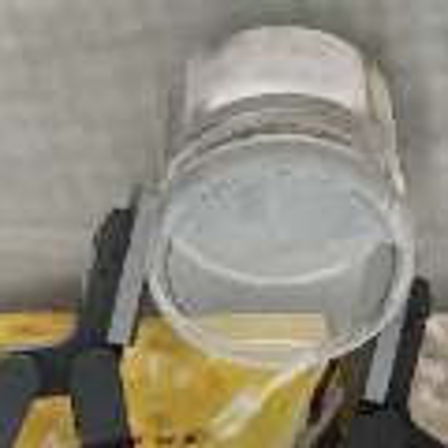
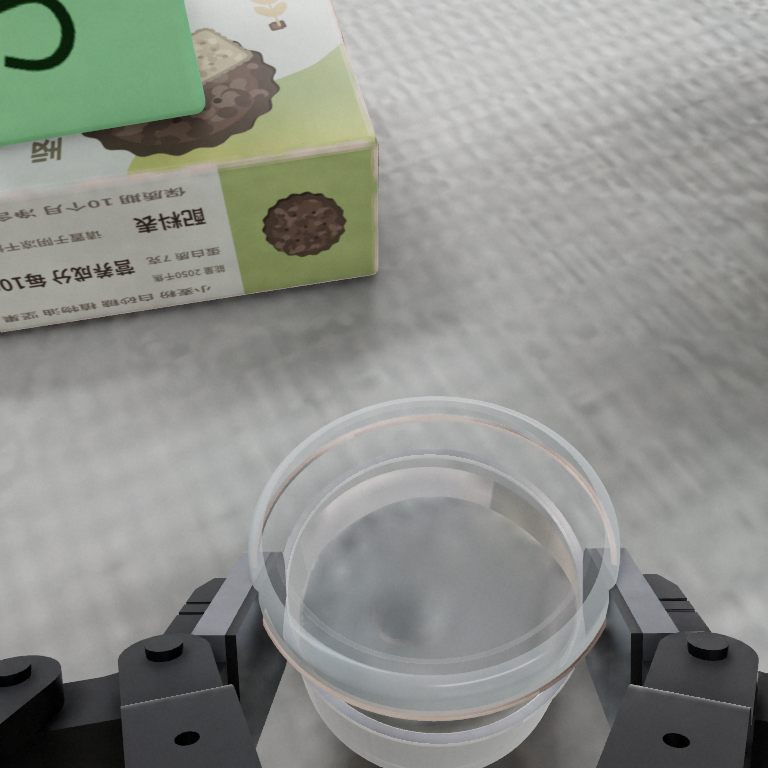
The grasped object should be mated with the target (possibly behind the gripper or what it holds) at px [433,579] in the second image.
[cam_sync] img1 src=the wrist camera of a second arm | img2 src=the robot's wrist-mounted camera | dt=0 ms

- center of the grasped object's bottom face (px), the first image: [278, 248]
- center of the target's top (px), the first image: [279, 204]
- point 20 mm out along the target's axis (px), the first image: [282, 265]
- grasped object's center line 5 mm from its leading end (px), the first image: [279, 260]
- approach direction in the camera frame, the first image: [0.04, -0.75, 0.66]
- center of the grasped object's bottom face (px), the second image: [432, 546]
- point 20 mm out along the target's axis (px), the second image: [436, 530]
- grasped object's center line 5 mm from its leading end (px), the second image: [431, 528]
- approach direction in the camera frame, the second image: [0.02, 0.60, 0.80]
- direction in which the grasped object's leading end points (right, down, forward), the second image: [0.07, 0.74, 0.67]
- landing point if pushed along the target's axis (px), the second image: [429, 580]
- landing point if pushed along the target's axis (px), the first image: [277, 204]

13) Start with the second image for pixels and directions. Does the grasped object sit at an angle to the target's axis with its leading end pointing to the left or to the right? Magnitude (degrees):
right, 4°

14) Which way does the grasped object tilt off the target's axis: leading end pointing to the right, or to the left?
right

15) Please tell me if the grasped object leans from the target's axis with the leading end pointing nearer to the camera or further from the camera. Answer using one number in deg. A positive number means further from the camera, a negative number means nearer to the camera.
-10
